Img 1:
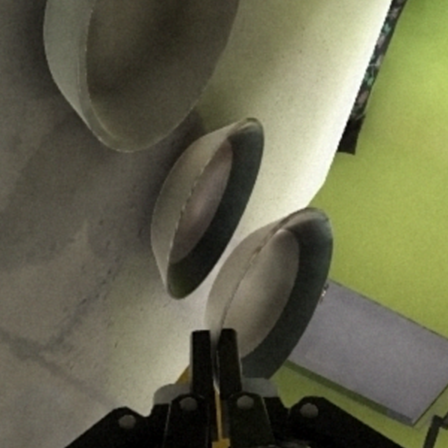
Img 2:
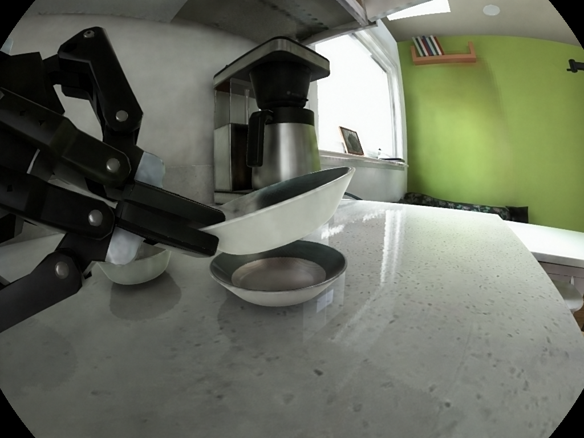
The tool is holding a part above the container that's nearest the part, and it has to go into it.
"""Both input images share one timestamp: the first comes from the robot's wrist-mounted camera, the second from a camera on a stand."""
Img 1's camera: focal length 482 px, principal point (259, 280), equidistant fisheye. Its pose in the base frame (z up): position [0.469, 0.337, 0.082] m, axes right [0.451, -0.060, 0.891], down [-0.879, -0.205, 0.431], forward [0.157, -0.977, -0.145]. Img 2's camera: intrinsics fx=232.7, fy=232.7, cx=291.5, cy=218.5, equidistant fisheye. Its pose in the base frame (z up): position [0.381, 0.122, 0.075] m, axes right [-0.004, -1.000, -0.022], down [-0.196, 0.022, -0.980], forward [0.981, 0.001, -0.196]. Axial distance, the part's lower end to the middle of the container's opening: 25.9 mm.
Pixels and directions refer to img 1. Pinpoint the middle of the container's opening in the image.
(219, 210)
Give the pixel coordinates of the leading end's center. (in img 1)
(243, 288)
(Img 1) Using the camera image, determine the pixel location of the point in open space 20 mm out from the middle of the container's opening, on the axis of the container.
(258, 228)
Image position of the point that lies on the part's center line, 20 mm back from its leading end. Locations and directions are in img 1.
(281, 307)
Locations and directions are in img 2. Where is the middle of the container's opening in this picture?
(277, 258)
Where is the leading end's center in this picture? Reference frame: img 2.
(279, 230)
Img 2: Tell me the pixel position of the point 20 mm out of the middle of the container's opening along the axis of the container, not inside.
(276, 229)
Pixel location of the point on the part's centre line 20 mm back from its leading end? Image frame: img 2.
(266, 193)
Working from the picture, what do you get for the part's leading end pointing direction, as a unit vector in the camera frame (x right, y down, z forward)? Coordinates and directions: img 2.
[0.32, 0.92, 0.23]
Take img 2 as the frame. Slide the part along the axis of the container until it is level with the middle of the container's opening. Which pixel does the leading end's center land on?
(281, 276)
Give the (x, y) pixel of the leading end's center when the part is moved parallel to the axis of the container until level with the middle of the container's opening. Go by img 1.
(192, 263)
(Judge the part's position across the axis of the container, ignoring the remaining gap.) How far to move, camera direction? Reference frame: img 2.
27.3 mm away from the camera.
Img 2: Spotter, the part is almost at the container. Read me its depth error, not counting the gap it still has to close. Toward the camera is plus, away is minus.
+27.3 mm
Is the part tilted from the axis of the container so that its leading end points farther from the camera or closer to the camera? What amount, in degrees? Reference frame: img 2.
farther, 1.5°
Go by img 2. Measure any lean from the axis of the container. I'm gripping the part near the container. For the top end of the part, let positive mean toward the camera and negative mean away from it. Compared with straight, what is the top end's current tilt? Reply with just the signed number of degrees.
1.5
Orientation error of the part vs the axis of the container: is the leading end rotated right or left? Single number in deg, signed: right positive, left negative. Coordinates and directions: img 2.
17.3
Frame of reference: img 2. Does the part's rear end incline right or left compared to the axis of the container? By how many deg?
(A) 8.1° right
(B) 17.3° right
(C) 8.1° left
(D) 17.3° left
D
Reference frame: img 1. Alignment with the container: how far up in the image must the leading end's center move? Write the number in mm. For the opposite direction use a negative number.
27.3
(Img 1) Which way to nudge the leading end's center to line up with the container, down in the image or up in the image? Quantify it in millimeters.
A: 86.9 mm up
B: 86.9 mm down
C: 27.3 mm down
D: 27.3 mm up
D
